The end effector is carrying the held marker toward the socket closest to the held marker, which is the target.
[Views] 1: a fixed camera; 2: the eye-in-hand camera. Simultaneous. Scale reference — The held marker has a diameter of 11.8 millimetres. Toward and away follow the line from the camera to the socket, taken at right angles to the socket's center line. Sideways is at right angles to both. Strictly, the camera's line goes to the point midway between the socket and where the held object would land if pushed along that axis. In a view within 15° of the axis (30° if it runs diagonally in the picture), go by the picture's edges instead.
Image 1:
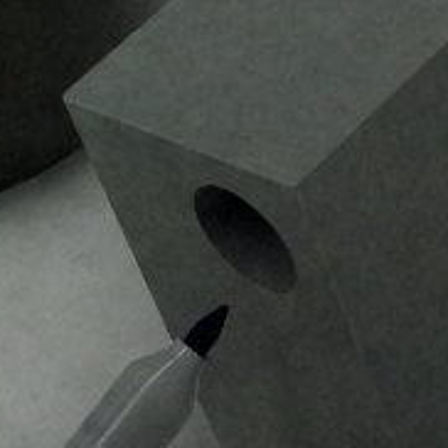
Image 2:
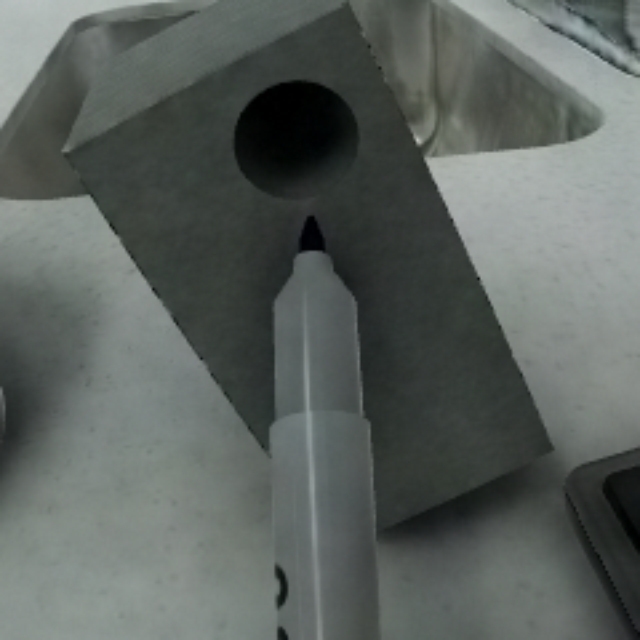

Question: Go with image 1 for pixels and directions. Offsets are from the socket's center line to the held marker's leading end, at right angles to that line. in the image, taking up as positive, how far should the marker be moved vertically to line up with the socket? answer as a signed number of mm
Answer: +4.4 mm

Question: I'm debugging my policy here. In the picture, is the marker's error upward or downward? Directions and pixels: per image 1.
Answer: Downward

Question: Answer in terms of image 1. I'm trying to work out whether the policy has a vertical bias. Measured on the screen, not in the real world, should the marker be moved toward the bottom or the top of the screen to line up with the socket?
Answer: Top

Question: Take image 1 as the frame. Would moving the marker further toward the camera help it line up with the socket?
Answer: Yes

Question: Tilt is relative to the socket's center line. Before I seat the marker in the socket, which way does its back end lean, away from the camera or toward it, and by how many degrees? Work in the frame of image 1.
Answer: Away from the camera, by 32 degrees.

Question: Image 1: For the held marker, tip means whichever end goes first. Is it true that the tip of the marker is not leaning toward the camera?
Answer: No

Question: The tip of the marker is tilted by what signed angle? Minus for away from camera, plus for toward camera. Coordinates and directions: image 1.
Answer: +32°

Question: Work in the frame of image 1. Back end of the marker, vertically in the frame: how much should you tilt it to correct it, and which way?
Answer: 8°, up

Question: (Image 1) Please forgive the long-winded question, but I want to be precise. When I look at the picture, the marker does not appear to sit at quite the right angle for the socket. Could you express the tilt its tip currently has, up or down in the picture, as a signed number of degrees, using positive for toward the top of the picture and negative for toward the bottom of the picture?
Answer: +8°
